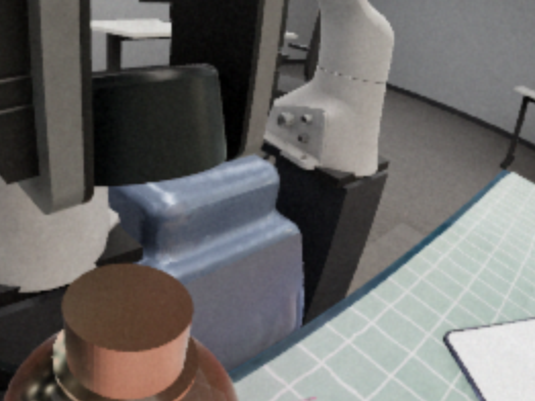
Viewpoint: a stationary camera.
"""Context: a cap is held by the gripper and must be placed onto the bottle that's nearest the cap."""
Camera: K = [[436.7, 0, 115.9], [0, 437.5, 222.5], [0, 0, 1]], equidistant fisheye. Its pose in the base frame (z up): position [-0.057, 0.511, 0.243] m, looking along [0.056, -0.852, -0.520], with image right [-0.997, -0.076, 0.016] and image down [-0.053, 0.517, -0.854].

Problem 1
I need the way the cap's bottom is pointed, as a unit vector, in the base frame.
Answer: [-0.16, 0.20, -0.97]

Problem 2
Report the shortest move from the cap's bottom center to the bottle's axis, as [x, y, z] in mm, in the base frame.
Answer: [1.2, 10.0, 0.0]

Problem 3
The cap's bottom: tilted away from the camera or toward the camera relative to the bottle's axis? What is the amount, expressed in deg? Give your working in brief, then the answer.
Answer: Bottom at (141, 163)
10 mm back along its center line: (134, 108)
If it were straight, that would be at (143, 110)
The difference has a component of 3.3 px away from the camera
At about 1.62 px/mm, that's 3.3 / 1.62 = 2.0 mm
Its tail end leans asin(2.0 / 10) = 12° that way, so its bottom points toward the camera
Answer: 12° toward

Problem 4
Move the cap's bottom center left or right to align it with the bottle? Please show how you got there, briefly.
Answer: Bottom at (141, 163), bottle at (127, 302)
Gap along the axis ≈ 24.1 mm
Pushed straight on, it lands at (135, 271)
Its miss has a component of 6.6 px right
Scale that way ≈ 5.03 px/mm
Offset = 6.6 / 5.03 = 1.3 mm
Answer: Left

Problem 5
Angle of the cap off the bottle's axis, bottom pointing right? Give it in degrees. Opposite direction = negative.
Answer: 9

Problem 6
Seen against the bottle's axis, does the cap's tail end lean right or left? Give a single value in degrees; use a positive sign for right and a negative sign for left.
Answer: -9

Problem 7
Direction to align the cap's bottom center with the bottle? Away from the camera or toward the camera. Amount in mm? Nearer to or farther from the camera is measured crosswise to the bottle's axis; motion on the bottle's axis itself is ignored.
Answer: 10.0 mm toward

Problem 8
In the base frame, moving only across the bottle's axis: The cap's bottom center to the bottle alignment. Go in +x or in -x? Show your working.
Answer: Move right ≈ -1.3 mm, along [-1.00, -0.02, 0.00]
Move away from the camera ≈ -10.0 mm, along [0.02, -1.00, 0.00]
x: -1.3 × -1.0 + -10.0 × 0.02 = 1.1 mm
Answer: +x

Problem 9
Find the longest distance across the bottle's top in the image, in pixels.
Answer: 132

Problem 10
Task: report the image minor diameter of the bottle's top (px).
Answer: 87

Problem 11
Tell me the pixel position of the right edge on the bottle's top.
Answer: (193, 305)

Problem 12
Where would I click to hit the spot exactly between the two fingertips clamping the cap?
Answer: (138, 128)

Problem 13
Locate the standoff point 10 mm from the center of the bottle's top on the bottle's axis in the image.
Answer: (129, 260)

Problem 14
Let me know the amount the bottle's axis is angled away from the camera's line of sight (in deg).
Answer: 48

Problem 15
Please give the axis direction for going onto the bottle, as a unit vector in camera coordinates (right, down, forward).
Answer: [-0.02, 0.85, 0.52]

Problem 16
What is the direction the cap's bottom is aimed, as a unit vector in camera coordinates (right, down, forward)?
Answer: [0.13, 0.94, 0.32]
